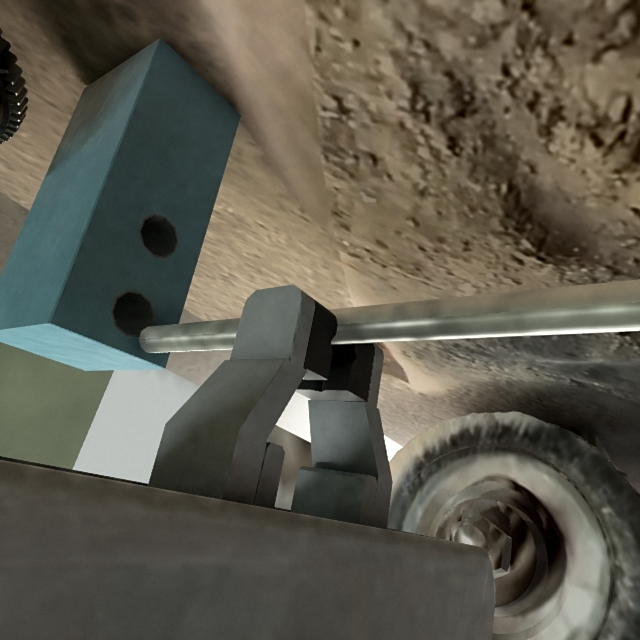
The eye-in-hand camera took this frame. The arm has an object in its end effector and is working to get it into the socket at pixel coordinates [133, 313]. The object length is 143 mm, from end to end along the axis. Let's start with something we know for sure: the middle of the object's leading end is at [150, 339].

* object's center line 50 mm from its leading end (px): [261, 332]
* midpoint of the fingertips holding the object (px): [322, 314]
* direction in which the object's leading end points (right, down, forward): [-0.81, 0.07, 0.59]
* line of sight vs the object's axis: 35 degrees
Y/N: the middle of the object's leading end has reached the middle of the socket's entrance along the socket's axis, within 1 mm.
yes
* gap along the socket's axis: 0.6 mm
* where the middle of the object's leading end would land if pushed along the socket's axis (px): [149, 339]
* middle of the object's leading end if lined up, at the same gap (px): [134, 313]
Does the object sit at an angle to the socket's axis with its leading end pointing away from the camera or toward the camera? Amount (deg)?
toward, 1 degree
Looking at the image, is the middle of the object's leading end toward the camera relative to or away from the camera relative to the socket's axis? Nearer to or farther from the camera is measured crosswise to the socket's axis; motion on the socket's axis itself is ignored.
away
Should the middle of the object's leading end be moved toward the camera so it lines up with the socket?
yes
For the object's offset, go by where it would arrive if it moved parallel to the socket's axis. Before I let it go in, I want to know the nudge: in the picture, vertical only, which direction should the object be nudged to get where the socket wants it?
Up
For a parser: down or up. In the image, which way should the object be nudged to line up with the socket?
up
